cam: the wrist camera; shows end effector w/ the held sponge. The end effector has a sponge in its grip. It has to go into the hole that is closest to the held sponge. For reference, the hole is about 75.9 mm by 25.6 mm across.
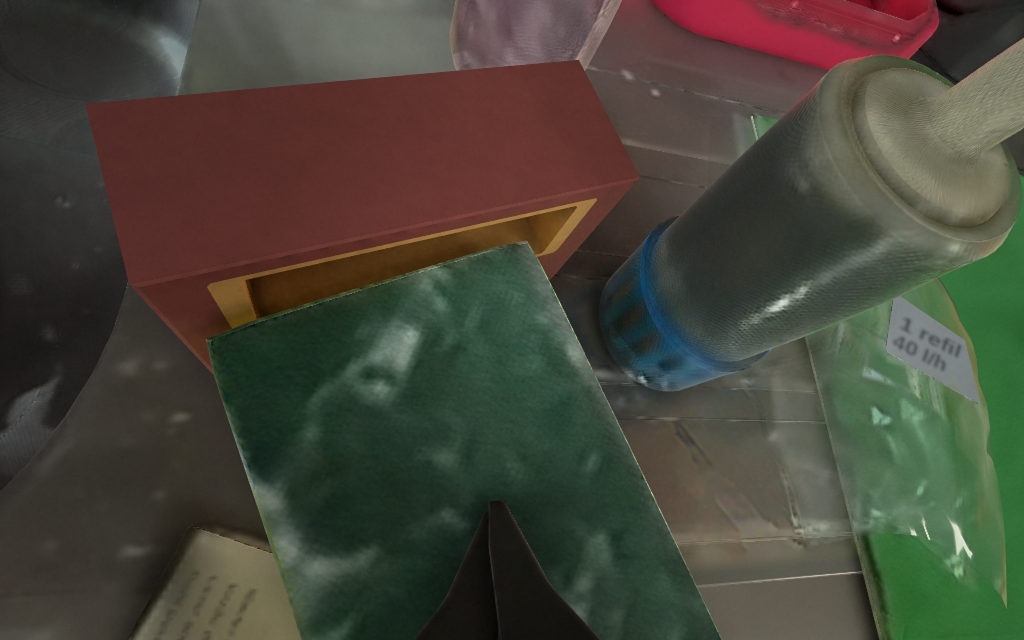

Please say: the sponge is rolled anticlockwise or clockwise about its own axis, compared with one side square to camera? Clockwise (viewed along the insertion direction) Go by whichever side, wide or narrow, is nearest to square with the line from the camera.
Clockwise
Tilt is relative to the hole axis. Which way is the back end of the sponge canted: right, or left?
It's canted right.
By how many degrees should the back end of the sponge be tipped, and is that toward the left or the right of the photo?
2°, toward the left.
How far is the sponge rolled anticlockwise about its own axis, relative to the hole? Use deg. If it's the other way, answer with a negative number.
2
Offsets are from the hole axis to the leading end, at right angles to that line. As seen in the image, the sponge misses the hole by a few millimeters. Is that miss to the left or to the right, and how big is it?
To the left, 12.0 mm
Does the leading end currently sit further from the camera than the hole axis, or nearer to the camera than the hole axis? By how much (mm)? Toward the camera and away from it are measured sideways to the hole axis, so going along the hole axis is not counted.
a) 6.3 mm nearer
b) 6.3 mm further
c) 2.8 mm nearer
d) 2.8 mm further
b
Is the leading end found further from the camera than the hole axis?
Yes
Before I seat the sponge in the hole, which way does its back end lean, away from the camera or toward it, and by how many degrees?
Away from the camera, by 2 degrees.
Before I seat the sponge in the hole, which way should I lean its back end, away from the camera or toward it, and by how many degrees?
Toward the camera, by 2 degrees.
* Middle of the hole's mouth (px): (424, 264)
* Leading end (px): (381, 296)
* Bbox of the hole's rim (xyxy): [238, 204, 579, 327]
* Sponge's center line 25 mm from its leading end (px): (420, 391)
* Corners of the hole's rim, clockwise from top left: (238, 281), (579, 204), (542, 253), (259, 327)
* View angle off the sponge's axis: 72 deg
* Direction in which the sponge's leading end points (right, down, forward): [-0.41, -0.90, 0.18]
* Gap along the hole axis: 1.8 mm
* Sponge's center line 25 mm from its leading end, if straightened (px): (416, 392)
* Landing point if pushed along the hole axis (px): (379, 290)
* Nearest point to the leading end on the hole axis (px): (426, 270)
